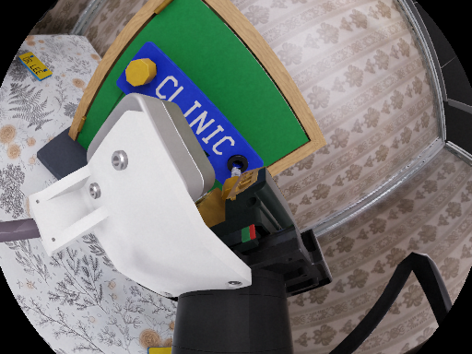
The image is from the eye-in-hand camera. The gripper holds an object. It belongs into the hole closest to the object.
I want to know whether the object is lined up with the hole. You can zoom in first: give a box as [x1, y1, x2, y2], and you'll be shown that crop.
[190, 120, 290, 220]
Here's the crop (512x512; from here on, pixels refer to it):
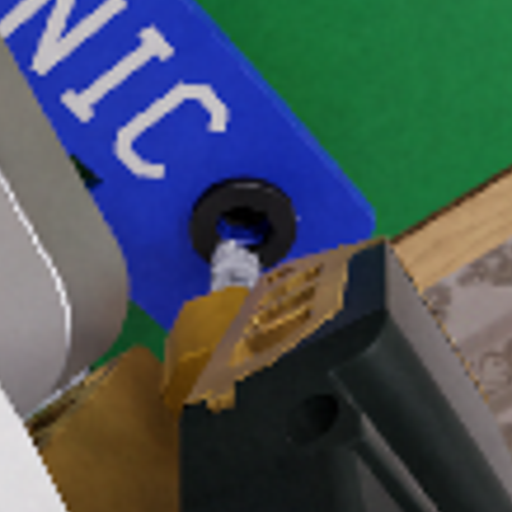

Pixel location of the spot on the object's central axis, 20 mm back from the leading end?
[235, 314]

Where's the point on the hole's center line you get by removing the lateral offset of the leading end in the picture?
[244, 257]

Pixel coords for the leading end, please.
[234, 258]

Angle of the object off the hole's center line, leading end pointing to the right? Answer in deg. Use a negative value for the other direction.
0

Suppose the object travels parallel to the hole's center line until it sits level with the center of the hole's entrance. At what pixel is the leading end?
[234, 232]

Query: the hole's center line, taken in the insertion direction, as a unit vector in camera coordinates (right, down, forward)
[-0.01, -0.61, 0.79]

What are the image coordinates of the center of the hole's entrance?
[243, 231]
